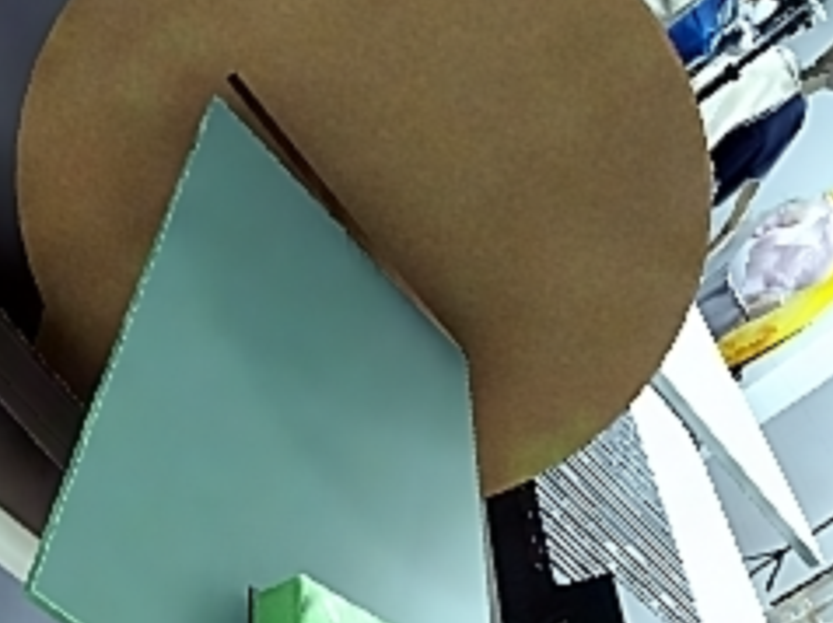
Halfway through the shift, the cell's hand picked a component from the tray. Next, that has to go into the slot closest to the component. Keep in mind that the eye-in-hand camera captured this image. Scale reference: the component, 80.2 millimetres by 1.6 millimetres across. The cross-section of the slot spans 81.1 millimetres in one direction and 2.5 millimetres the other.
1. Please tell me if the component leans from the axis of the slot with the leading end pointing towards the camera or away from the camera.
towards
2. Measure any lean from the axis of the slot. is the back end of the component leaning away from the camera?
yes
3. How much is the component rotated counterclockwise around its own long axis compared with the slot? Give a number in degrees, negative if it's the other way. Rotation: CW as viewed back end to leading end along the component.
0.6
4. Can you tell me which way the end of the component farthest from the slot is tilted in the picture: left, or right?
Right
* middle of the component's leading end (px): (346, 237)
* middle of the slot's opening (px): (351, 224)
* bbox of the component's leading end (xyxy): [211, 95, 466, 358]
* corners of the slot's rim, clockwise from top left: (225, 78), (234, 71), (469, 358), (460, 363)
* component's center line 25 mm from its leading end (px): (340, 307)
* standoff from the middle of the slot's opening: 8.0 mm
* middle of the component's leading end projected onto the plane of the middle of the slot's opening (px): (350, 223)
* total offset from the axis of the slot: 0.3 mm
